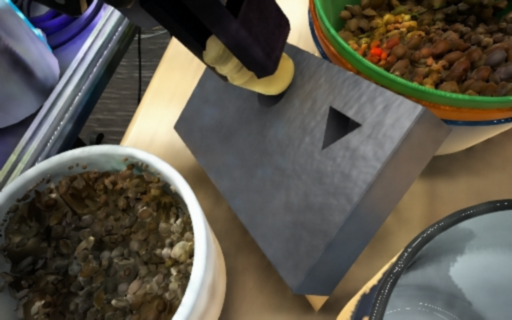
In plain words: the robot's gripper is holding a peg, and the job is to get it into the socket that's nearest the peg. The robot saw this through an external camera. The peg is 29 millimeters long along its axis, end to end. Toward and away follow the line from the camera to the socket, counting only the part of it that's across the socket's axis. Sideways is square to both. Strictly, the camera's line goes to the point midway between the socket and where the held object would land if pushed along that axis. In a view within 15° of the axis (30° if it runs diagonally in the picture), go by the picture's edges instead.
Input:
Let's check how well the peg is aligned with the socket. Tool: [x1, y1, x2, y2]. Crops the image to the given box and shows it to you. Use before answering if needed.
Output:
[180, 0, 350, 170]
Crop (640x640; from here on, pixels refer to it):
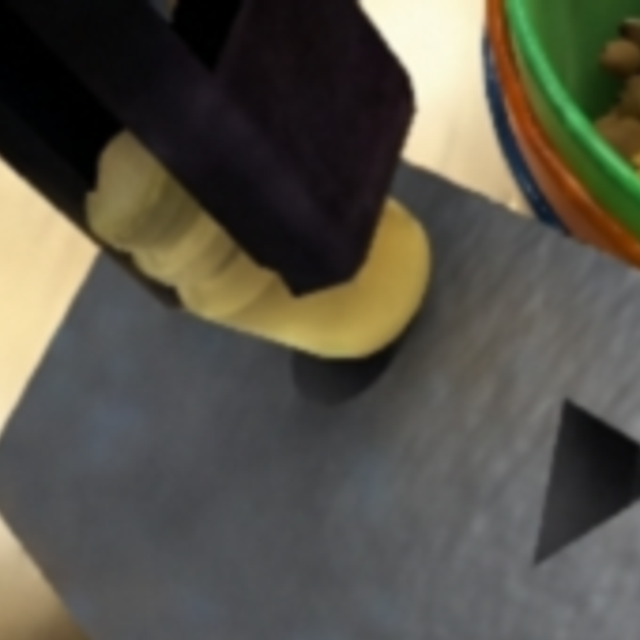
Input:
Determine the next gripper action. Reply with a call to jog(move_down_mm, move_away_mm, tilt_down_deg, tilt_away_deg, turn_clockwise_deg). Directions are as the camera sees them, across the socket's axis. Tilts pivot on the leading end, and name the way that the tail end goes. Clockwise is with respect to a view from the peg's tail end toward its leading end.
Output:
jog(3.8, 4.0, -7, 5, 0)
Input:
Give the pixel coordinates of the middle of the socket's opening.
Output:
(354,320)
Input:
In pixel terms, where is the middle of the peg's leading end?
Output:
(379,286)
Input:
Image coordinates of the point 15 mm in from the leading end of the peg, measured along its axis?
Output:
(254,236)
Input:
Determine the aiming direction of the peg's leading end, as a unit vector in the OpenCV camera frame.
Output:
[0.73, 0.13, 0.67]
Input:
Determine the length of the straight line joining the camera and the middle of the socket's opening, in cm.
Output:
13.3 cm
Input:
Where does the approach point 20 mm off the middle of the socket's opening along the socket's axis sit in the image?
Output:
(191,225)
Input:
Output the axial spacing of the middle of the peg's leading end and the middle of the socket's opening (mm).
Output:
2.5
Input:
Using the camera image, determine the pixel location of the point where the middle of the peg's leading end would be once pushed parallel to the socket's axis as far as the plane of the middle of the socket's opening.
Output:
(398,298)
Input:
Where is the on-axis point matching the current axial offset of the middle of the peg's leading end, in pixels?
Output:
(335,309)
